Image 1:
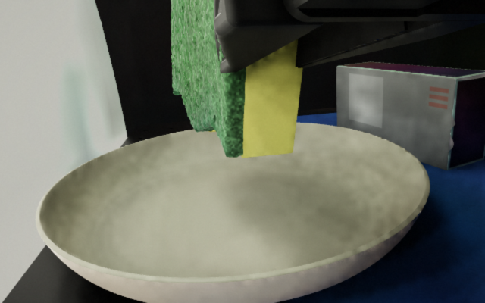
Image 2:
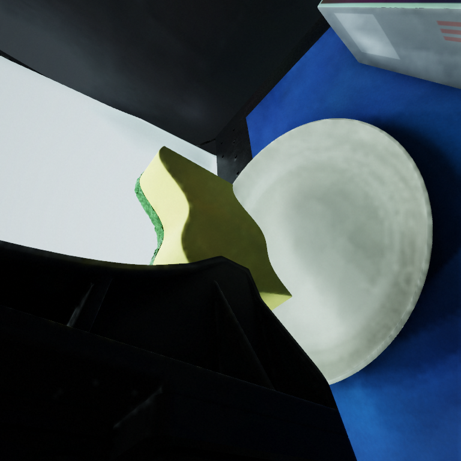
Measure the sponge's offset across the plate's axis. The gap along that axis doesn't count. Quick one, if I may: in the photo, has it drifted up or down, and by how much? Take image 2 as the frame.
Down, 10 mm
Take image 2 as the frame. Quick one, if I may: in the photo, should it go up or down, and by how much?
Up, 10 mm
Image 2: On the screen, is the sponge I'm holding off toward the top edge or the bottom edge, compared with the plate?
bottom
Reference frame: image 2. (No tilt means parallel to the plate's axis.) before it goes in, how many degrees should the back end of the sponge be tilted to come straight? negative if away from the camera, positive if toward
-8°
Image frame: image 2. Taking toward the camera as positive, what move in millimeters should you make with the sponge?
-3 mm
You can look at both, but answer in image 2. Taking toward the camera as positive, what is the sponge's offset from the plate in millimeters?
3 mm
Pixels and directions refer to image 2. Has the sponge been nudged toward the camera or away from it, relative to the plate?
Toward it
